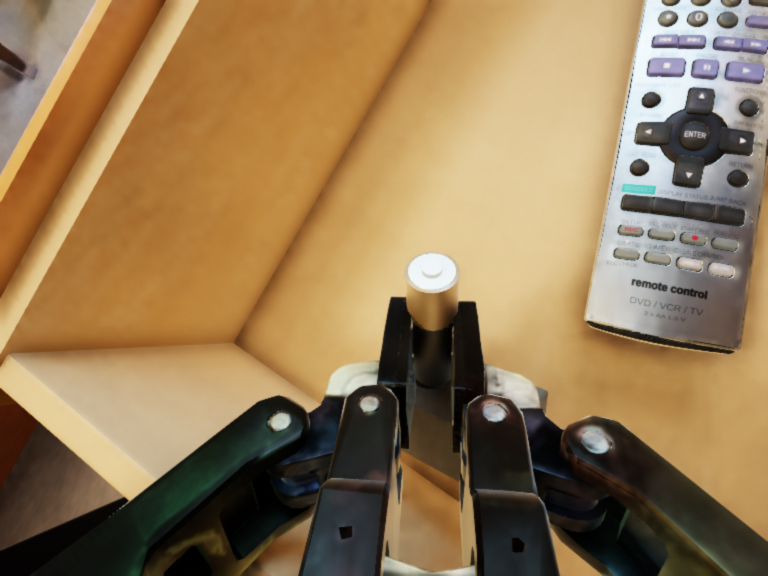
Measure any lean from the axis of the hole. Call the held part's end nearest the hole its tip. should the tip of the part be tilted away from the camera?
no
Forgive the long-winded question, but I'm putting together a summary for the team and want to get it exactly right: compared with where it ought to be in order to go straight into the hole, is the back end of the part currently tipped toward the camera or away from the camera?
Toward
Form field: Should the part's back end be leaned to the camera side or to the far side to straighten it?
The back end should be leaned 22.6° to the far side.
